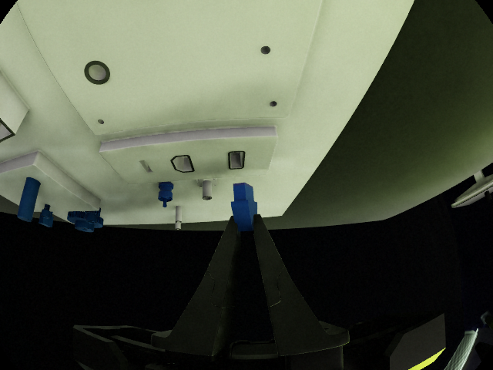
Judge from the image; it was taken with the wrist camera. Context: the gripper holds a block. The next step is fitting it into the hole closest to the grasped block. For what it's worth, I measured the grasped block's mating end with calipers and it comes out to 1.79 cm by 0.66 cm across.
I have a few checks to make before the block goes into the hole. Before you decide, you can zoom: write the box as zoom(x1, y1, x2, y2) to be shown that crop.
zoom(150, 70, 310, 230)
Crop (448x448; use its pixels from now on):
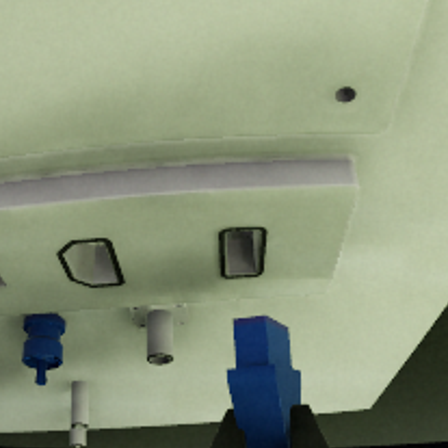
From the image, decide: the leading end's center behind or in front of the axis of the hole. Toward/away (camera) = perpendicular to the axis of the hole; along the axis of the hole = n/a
in front
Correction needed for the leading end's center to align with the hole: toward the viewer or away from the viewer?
away
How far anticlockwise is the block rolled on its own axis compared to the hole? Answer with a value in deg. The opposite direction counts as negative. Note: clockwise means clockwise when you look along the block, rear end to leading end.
21
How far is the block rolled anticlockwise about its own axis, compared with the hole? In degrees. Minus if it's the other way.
21
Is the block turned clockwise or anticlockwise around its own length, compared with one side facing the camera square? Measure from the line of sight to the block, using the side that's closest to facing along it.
anticlockwise
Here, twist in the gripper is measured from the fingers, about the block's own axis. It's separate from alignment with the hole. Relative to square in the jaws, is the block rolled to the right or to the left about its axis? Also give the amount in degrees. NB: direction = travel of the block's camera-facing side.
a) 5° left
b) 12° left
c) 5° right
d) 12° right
b
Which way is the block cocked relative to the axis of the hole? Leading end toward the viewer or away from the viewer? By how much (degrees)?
15° toward
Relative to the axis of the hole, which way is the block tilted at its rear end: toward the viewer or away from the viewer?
away
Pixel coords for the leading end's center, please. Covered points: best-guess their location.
(262,323)
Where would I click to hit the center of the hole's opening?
(242,254)
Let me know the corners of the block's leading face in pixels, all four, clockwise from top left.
(232,319), (265,314), (288,327), (259,330)
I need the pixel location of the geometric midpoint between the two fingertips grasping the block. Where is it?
(274,410)
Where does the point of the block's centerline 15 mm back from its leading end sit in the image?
(268,397)
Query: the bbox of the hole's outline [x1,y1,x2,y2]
[226, 230, 259, 275]
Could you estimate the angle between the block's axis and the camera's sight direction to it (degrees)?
81
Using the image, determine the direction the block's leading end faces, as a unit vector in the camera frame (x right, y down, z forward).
[-0.08, -0.98, 0.16]
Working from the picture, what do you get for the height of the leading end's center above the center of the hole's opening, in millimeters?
24.2
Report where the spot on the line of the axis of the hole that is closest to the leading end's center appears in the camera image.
(250,347)
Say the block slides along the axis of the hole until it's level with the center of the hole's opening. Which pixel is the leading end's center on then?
(252,225)
